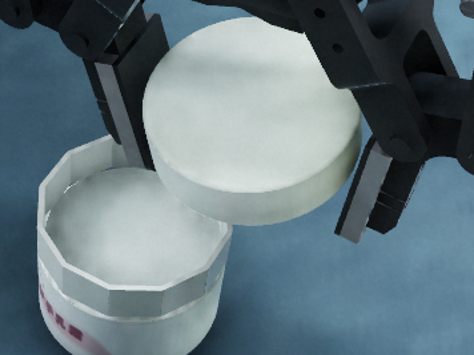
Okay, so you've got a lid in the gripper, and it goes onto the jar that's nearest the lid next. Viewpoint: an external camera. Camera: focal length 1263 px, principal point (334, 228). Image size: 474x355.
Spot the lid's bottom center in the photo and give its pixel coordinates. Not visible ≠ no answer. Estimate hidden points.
(256, 137)
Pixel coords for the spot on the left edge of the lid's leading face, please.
(152, 134)
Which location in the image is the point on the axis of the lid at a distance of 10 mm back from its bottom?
(253, 113)
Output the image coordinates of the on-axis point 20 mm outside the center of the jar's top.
(139, 162)
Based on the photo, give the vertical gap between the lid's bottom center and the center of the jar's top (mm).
25.9
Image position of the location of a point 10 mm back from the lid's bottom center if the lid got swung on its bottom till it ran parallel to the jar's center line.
(261, 112)
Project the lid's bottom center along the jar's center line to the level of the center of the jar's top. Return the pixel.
(245, 197)
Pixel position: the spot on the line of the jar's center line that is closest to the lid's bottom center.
(140, 148)
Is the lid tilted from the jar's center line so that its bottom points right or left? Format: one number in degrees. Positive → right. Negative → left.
+11
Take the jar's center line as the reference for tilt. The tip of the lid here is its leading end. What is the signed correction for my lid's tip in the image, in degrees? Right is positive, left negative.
-11°
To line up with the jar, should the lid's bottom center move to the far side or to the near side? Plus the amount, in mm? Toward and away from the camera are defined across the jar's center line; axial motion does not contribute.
8.7 mm to the near side
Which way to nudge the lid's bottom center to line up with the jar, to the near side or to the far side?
Near side
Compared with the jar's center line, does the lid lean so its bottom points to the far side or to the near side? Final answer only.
Far side
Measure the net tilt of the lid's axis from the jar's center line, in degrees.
12
